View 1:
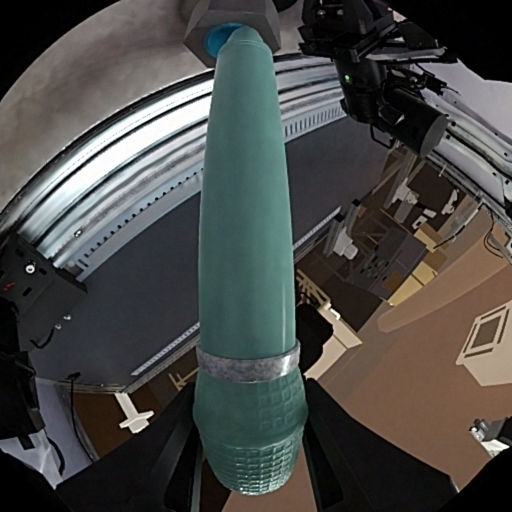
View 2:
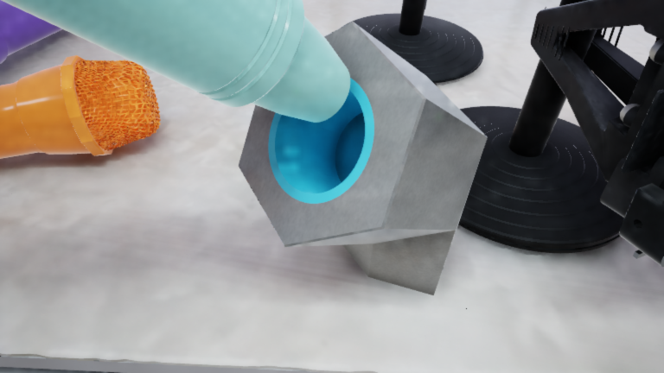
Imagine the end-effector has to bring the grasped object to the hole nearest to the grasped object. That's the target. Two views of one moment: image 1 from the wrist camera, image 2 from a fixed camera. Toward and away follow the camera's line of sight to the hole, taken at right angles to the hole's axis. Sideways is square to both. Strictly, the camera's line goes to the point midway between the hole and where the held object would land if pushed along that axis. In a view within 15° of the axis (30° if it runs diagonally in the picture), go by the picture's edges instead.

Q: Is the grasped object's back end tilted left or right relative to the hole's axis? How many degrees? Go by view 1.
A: 0 deg
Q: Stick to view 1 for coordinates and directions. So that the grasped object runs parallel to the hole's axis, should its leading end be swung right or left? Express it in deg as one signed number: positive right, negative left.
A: 0
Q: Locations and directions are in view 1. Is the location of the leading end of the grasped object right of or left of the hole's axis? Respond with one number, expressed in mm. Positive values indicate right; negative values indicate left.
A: 7.8
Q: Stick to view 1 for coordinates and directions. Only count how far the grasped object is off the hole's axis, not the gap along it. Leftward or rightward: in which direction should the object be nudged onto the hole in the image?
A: Leftward
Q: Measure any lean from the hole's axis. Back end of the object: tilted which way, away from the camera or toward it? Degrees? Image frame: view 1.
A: Toward the camera, 9°
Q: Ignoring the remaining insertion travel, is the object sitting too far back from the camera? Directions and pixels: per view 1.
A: No.
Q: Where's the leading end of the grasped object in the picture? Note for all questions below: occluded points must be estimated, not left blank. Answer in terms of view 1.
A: [245, 36]
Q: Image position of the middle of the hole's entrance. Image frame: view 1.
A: [232, 43]
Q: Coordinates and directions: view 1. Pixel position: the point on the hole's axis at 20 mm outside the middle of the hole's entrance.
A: [230, 61]
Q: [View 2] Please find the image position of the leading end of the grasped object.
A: [326, 93]
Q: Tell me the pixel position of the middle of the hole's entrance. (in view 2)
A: [316, 137]
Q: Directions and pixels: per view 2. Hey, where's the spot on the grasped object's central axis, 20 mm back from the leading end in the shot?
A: [274, 58]
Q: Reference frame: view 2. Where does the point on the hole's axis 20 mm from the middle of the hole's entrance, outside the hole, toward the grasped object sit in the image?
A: [265, 121]
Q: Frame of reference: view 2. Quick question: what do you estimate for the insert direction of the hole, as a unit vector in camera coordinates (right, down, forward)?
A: [0.59, 0.09, 0.81]
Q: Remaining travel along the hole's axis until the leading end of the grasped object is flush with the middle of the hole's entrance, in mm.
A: 3.0 mm
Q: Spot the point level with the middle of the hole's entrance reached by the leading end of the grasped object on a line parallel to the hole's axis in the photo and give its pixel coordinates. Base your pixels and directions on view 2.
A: [333, 96]
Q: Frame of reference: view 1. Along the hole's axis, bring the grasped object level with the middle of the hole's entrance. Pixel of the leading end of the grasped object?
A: [245, 34]
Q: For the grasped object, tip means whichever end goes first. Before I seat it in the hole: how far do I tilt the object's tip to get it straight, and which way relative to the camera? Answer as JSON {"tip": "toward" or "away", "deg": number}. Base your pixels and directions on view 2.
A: {"tip": "away", "deg": 5}
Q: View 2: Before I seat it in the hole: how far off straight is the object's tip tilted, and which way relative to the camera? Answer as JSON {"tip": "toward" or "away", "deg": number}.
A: {"tip": "toward", "deg": 5}
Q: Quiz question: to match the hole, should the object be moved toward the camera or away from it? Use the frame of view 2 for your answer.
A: Away from it
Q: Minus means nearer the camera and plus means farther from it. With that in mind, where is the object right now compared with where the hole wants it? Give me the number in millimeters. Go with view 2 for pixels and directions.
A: -0.8 mm
